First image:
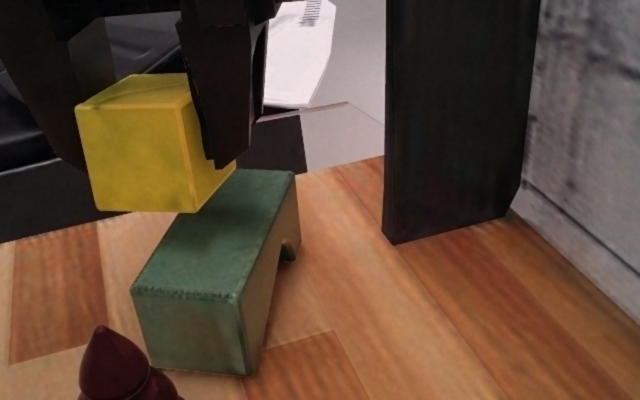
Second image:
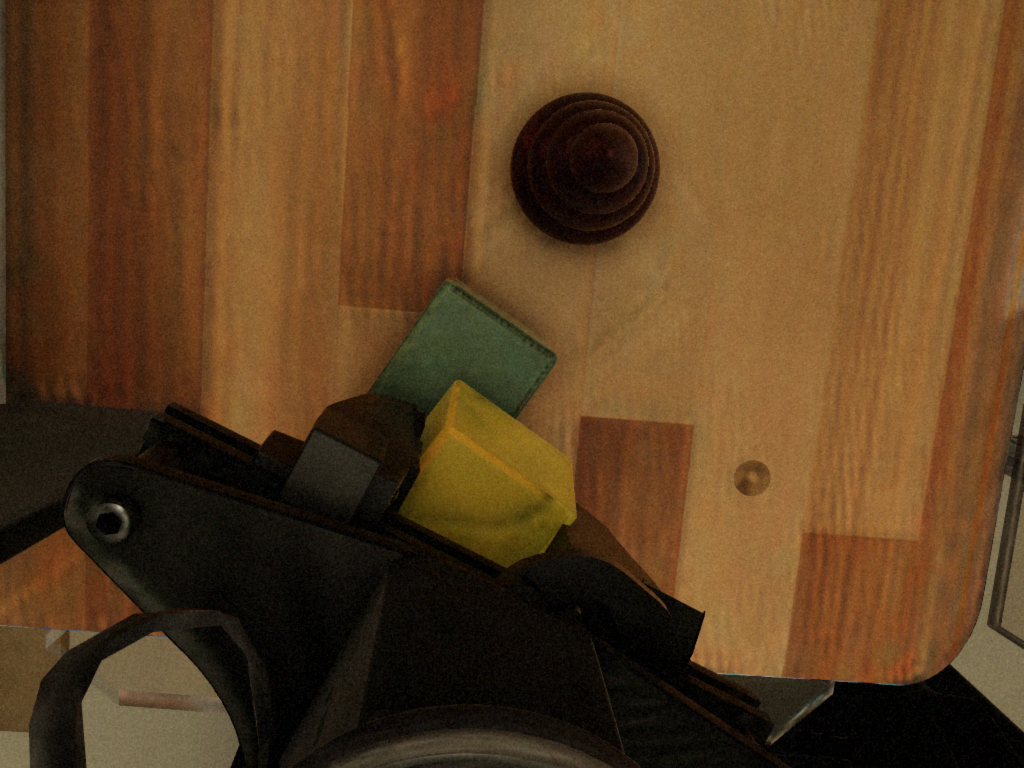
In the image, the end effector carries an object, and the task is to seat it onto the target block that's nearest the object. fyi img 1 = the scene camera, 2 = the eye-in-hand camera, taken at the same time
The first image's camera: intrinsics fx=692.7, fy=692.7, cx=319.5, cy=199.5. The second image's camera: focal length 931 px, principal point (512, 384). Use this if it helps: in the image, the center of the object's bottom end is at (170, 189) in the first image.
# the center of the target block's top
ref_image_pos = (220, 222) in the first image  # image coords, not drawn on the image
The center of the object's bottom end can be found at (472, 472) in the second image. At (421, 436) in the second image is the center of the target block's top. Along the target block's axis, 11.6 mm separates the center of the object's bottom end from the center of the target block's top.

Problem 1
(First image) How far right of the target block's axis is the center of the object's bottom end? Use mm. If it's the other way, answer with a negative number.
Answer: -11.7
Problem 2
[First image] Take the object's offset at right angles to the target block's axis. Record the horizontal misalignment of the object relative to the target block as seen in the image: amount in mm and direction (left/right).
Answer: 11.7 mm left
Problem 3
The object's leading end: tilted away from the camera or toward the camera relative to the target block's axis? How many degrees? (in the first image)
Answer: 8° toward
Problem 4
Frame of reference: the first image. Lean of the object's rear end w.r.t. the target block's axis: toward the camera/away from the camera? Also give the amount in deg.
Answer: 8° away
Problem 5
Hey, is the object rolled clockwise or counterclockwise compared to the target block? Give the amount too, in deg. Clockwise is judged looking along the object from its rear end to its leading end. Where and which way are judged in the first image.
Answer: 2° clockwise
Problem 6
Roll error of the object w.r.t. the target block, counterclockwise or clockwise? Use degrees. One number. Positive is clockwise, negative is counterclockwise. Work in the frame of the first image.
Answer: +2
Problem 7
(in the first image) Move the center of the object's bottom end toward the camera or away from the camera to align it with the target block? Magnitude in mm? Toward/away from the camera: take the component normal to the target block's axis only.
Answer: 3.1 mm toward
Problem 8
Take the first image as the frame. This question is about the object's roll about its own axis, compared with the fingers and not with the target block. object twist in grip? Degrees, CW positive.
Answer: +8°
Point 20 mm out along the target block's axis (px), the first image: (209, 160)
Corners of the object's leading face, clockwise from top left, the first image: (95, 211), (146, 168), (237, 169), (198, 214)
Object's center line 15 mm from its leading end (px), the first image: (159, 138)
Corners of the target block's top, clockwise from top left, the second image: (445, 278), (560, 358), (397, 586), (284, 513)
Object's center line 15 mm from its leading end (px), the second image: (469, 502)
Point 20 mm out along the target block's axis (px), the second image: (414, 458)
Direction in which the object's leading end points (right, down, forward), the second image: [0.00, -0.29, 0.96]
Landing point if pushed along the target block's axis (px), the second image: (473, 458)
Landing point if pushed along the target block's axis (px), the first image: (177, 224)
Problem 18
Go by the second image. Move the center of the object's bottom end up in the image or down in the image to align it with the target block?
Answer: Up
